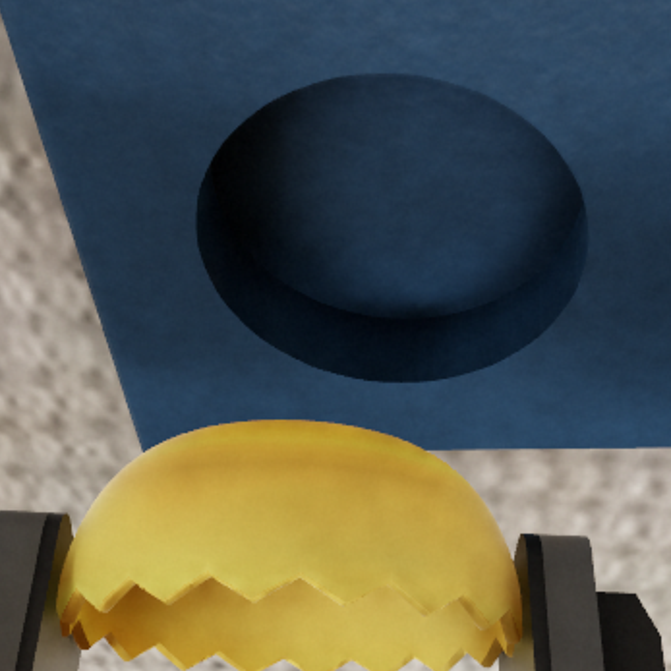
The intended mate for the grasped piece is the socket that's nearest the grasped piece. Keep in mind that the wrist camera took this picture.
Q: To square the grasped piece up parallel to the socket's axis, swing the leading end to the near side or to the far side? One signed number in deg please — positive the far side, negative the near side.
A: 24

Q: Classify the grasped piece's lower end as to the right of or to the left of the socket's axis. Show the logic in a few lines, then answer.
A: Leading end at [298, 452], socket at [390, 244]
Gap along the axis ≈ 35.0 mm
Pushed straight in, it lands at [328, 239]
Its miss has a component of 62.3 px left
Scale that way ≈ 8.2 px/mm
Offset = 62.3 / 8.2 = 7.6 mm
Answer: Left

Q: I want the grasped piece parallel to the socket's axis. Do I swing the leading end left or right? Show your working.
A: Leading end at [298, 452]
20 mm back along its center line: [290, 637]
If it were straight, that would be at [276, 603]
The difference has a component of 15.7 px right
At about 9.91 px/mm, that's 15.7 / 9.91 = 1.6 mm
Its back end leans asin(1.6 / 20) = 5° that way, so its leading end points left
Answer: Right
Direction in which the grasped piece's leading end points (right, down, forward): [0.03, -0.97, 0.24]
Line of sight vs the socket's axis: 40 degrees
